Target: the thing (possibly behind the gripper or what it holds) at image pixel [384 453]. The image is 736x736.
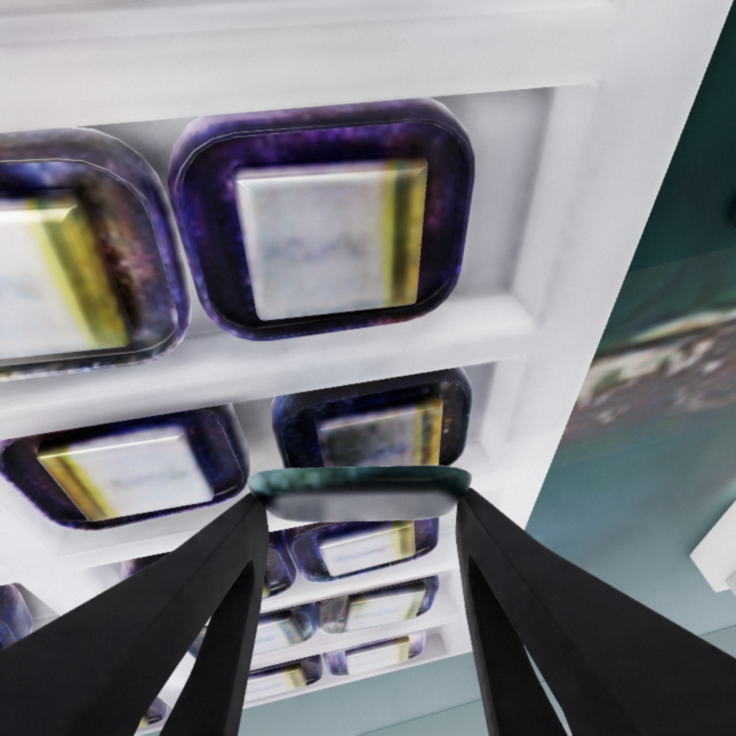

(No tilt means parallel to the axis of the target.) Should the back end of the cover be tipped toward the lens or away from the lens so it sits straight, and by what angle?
Toward the lens, 17.6°

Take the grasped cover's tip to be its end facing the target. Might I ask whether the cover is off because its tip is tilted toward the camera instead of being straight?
Yes

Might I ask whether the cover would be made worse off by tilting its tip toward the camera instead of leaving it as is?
Yes

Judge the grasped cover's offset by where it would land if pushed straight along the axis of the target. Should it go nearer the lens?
No

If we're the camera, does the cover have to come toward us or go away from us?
away from us

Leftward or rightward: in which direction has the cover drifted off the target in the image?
Leftward

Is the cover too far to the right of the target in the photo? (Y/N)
N

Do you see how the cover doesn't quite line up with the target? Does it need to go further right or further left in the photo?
It needs to go further right.

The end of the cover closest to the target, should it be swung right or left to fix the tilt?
It should be swung left.
